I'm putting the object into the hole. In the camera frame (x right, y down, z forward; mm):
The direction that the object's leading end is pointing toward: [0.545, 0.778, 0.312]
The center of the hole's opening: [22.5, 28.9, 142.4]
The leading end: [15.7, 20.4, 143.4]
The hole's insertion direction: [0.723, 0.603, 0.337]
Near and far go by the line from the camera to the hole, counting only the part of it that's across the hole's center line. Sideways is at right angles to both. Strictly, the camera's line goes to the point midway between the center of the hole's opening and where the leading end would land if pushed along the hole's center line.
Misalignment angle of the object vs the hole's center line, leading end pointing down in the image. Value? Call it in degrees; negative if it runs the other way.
+14.4
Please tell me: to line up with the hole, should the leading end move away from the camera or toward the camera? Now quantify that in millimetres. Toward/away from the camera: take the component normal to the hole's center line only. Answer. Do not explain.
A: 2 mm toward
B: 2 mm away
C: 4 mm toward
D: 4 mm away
C
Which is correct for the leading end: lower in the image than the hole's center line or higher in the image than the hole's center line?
Higher
